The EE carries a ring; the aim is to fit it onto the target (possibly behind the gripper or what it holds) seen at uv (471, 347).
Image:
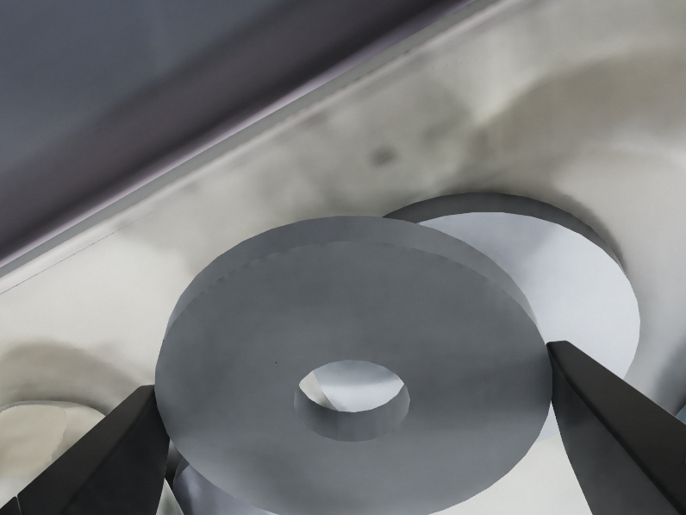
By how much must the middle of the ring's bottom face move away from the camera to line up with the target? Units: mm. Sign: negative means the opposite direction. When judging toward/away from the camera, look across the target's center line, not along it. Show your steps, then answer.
Leading end at (350, 373), target at (471, 347)
Gap along the axis ≈ 21.0 mm
Pushed straight on, it lands at (350, 303)
Its miss has a component of 55.3 px towards the camera
Scale that way ≈ 3.36 px/mm
Offset = 55.3 / 3.36 = 16.5 mm
Answer: 16.5
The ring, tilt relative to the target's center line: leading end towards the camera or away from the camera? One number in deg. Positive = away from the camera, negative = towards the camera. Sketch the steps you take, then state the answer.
If it were straight, the ring would be seen about 46° from end-on
It's seen about 45° from end-on
Its tail end leans 46 - 45 = 1° towards the camera, so its leading end points away from the camera
Answer: 1
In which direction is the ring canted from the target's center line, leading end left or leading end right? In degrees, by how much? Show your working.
Leading end at (350, 373)
10 mm back along its center line: (351, 412)
If it were straight, that would be at (351, 413)
The difference has a component of 0.6 px right
At about 5.38 px/mm, that's 0.6 / 5.38 = 0.1 mm
Its tail end leans asin(0.1 / 10) = 1° that way, so its leading end points left
Answer: Left, 1°
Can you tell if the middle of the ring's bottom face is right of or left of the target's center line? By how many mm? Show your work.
Leading end at (350, 373), target at (471, 347)
Gap along the axis ≈ 21.0 mm
Pushed straight on, it lands at (350, 303)
Its miss has a component of 115.2 px left
Scale that way ≈ 4.49 px/mm
Offset = 115.2 / 4.49 = 25.7 mm
Answer: Left, 25.7 mm
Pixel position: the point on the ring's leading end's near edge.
(323, 216)
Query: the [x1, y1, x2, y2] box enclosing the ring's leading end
[162, 217, 542, 493]
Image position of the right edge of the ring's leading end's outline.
(543, 355)
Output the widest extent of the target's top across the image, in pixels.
332 px
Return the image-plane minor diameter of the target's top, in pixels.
238 px
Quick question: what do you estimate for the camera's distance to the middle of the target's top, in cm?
17.9 cm
